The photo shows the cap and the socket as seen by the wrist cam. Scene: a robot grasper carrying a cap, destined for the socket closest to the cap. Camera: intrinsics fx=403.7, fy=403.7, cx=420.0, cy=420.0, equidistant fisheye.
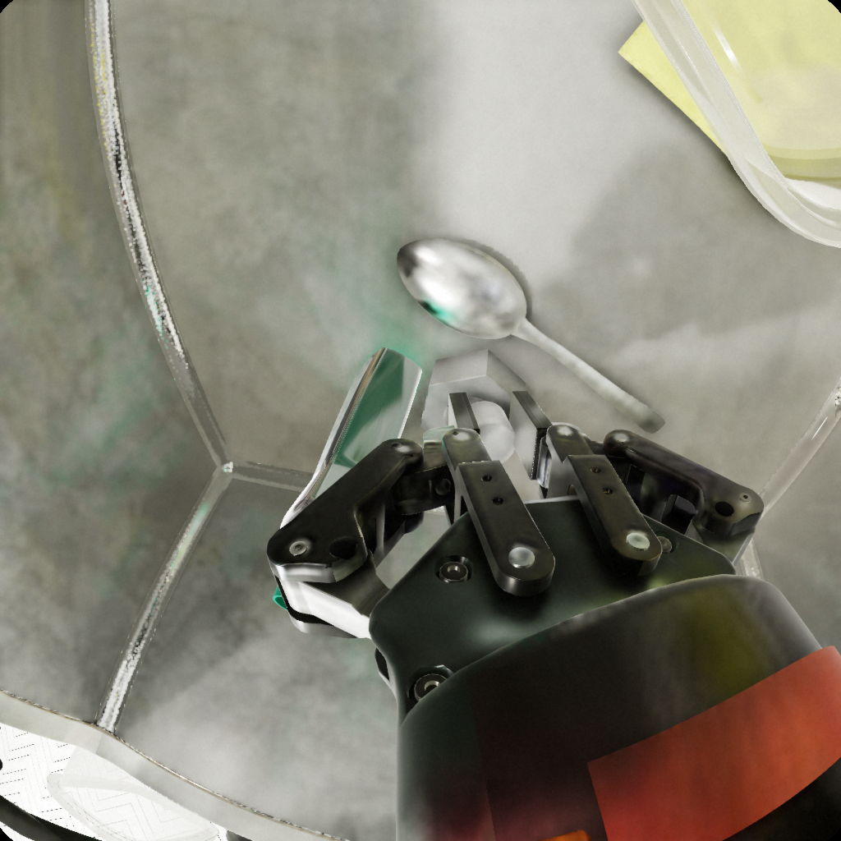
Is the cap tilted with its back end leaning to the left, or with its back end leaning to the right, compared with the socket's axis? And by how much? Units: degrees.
right, 15°
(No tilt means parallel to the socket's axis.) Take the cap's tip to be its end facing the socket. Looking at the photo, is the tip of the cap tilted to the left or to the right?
To the left.
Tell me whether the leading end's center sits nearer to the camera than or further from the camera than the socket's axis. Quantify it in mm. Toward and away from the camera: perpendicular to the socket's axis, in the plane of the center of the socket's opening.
nearer, 1.6 mm
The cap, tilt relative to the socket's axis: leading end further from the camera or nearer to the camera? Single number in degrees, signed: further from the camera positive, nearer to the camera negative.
12
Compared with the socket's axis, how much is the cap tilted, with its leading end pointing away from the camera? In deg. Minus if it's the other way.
12
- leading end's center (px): (481, 423)
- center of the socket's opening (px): (471, 418)
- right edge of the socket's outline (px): (498, 421)
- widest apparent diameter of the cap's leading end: 51 px
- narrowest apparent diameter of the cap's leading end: 42 px
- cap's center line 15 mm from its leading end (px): (488, 442)
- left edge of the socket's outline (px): (443, 415)
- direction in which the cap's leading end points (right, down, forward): [-0.09, -0.53, 0.85]
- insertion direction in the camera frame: [0.18, -0.68, 0.72]
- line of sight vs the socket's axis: 43°
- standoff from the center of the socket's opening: 4.4 mm
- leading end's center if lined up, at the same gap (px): (470, 424)
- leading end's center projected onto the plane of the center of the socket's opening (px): (481, 417)
